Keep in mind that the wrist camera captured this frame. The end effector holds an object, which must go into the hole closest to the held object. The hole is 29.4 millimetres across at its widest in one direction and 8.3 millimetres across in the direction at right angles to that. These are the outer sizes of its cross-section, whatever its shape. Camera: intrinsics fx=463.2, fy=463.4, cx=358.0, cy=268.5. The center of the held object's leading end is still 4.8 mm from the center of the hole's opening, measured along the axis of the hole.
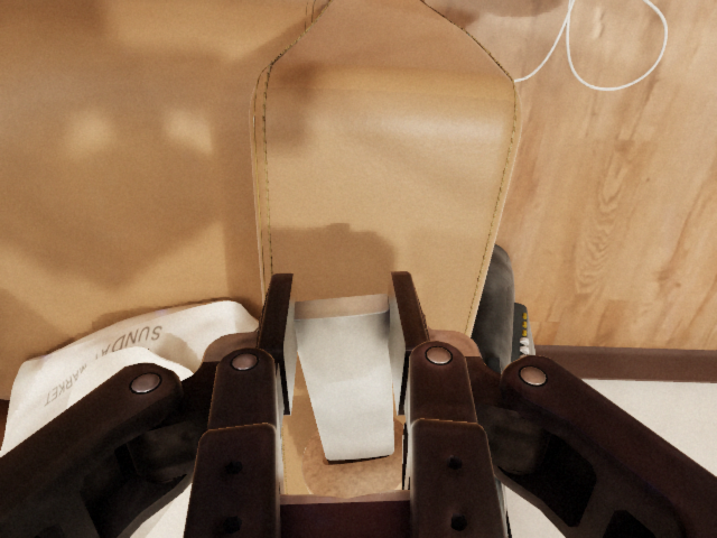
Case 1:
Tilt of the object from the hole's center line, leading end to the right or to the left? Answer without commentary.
left

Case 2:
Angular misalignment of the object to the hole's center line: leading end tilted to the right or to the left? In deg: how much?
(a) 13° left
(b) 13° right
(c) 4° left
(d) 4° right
c

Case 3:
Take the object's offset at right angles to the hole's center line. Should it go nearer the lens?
No

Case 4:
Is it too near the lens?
Yes

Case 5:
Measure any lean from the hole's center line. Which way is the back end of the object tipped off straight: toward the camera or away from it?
The back end is tipped toward the camera.

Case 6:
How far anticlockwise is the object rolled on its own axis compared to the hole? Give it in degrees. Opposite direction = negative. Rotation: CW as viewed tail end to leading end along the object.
1
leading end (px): x=359, y=450
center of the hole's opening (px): x=356, y=453
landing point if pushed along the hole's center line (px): x=361, y=457
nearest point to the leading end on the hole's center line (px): x=354, y=446
